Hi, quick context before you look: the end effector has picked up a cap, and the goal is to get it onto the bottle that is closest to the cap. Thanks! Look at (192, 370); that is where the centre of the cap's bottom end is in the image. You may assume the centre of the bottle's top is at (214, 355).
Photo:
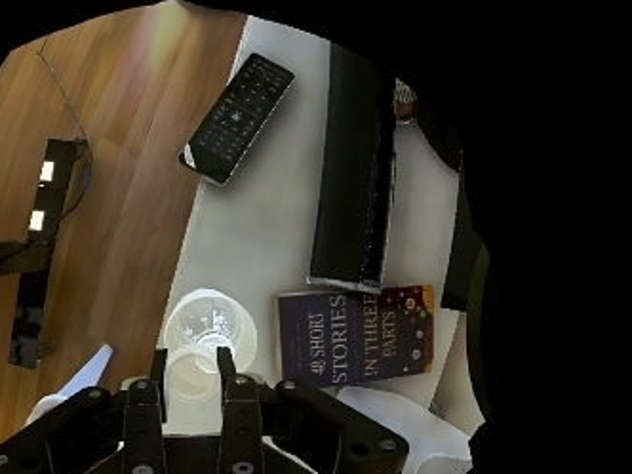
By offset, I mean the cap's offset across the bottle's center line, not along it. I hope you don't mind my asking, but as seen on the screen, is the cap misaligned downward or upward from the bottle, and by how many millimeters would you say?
Downward, 3.2 mm
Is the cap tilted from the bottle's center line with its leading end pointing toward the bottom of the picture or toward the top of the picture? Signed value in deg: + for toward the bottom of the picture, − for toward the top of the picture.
-4
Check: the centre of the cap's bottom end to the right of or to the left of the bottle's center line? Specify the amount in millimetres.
Left, 12.2 mm
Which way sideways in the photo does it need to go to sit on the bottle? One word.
right
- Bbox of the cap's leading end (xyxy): [165, 343, 220, 396]
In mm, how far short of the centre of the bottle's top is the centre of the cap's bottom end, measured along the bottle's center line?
Hard to tell when looking along the axis: probably 16 to 38 mm. A side view would help.
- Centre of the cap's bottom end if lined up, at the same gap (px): (217, 364)
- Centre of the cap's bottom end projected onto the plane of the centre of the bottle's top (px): (192, 360)
